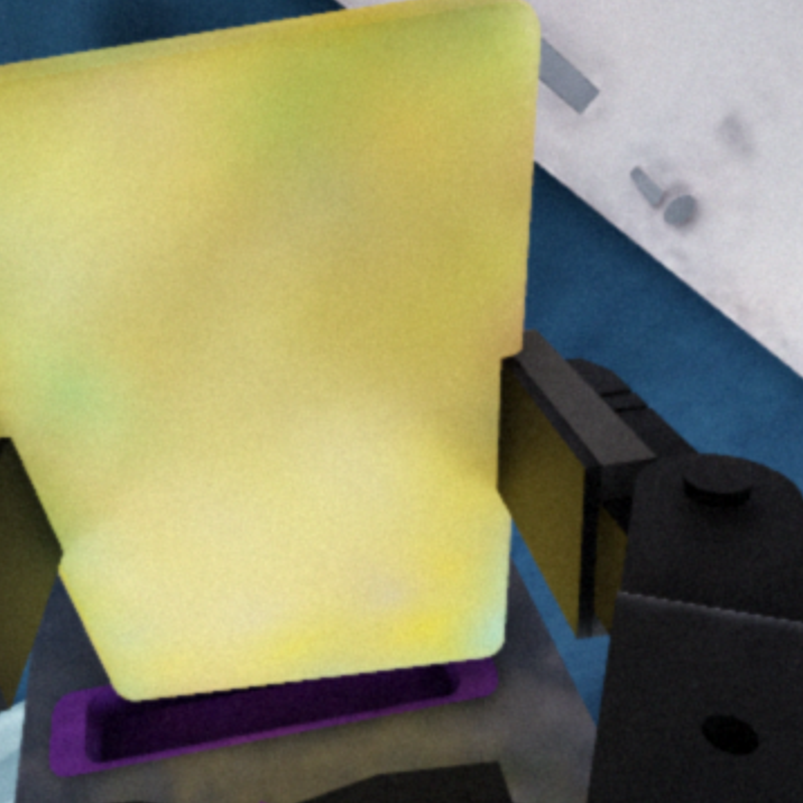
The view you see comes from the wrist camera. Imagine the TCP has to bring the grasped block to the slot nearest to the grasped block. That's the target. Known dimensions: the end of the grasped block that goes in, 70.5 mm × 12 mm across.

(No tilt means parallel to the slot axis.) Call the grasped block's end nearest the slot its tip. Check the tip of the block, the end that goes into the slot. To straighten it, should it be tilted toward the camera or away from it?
Away from it
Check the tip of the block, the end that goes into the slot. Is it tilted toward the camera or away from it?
Toward the camera
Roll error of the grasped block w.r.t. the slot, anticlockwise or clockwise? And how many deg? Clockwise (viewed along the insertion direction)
clockwise, 5°
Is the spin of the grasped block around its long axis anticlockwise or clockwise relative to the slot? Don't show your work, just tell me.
clockwise
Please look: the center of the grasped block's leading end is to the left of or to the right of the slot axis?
right
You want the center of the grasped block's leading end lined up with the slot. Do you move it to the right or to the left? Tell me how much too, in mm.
left, 8.4 mm
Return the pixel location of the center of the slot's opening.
[267, 694]
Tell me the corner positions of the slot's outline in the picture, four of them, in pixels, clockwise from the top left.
[86, 695], [440, 625], [465, 692], [83, 766]
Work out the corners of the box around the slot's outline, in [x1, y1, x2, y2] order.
[83, 625, 465, 766]
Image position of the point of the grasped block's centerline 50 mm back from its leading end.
[263, 451]
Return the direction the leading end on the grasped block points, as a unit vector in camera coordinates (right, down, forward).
[0.17, 0.79, 0.59]
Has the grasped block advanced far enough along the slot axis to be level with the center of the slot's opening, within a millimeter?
no
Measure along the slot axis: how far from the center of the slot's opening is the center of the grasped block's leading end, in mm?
10.1 mm
